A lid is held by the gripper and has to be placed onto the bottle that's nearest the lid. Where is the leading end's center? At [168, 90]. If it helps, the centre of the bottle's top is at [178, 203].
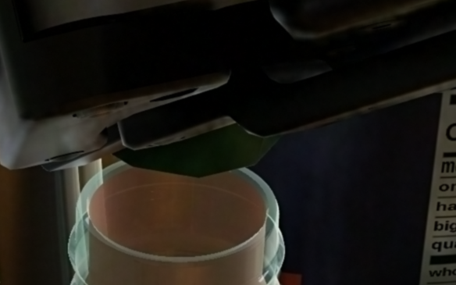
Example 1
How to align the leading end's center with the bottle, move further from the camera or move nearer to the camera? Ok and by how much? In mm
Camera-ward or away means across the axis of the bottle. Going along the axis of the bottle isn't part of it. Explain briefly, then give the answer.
Leading end at [168, 90], bottle at [178, 203]
Gap along the axis ≈ 21.2 mm
Pushed straight on, it lands at [165, 196]
Its miss has a component of 6.7 px further from the camera
Scale that way ≈ 3.2 px/mm
Offset = 6.7 / 3.2 = 2.1 mm
=> 2.1 mm nearer
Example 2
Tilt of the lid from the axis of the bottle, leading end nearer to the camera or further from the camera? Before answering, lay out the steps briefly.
If it were straight, the lid would be seen about 60° from end-on
It's seen about 50° from end-on
Its top leans 60 - 50 = 10° nearer to the camera, so its leading end points further from the camera
=> Further
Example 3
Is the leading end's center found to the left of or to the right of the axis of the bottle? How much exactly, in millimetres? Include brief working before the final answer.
Leading end at [168, 90], bottle at [178, 203]
Gap along the axis ≈ 21.2 mm
Pushed straight on, it lands at [165, 196]
Its miss has a component of 12.8 px to the left
Scale that way ≈ 5.81 px/mm
Offset = 12.8 / 5.81 = 2.2 mm
=> 2.2 mm left
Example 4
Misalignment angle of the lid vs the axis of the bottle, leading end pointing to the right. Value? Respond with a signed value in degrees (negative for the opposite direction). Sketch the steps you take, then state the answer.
Leading end at [168, 90]
10 mm back along its center line: [181, 45]
If it were straight, that would be at [170, 38]
The difference has a component of 11.8 px to the right
At about 6.11 px/mm, that's 11.8 / 6.11 = 1.9 mm
Its top leans asin(1.9 / 10) = 11° that way, so its leading end points to the left
=> -11
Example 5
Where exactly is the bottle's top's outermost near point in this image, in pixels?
[176, 263]
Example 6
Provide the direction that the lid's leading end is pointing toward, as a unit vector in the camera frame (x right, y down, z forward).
[-0.26, 0.74, 0.62]
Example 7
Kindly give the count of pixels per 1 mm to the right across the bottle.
5.8
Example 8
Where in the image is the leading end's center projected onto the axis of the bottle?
[181, 97]
